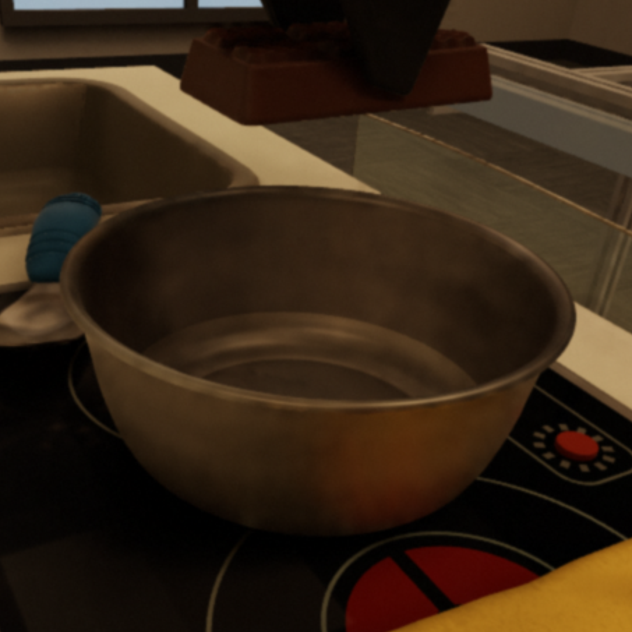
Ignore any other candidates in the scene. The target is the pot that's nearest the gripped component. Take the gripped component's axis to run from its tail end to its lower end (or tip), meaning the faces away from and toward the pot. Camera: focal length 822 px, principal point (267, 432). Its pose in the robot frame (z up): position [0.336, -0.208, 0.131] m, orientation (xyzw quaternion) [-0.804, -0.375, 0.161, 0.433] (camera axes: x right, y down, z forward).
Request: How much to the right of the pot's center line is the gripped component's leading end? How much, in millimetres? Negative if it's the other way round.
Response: 0.3
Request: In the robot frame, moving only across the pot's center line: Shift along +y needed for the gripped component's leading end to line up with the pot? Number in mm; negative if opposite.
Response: -21.2
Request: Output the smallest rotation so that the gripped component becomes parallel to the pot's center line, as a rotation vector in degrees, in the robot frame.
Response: [-1, 0, 0]
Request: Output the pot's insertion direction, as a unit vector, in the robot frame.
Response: [0.00, 0.00, -1.00]
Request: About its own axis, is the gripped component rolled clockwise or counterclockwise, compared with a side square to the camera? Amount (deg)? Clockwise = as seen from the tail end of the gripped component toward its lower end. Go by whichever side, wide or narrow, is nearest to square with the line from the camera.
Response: Counterclockwise, 34.9 degrees
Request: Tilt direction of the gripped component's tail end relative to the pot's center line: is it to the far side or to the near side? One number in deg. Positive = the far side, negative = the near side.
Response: -0.8
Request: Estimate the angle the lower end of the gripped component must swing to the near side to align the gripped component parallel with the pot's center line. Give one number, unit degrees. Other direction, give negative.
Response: 0.8
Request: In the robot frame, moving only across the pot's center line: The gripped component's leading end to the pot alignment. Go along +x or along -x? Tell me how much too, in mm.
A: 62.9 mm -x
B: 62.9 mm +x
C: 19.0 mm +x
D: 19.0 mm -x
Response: C
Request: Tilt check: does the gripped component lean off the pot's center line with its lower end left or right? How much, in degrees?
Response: Right, 0.8 degrees
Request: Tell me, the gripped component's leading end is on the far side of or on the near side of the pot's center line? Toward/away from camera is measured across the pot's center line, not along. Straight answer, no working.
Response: Far side
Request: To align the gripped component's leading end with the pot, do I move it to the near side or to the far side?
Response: Near side
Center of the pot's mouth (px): (318, 268)
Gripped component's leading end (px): (338, 94)
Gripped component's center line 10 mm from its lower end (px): (342, 50)
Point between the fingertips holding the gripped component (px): (346, 79)
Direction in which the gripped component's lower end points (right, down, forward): [-0.05, 0.81, 0.58]
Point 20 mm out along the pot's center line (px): (327, 185)
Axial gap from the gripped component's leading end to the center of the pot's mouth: 33.2 mm
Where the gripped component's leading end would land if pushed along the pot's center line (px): (324, 225)
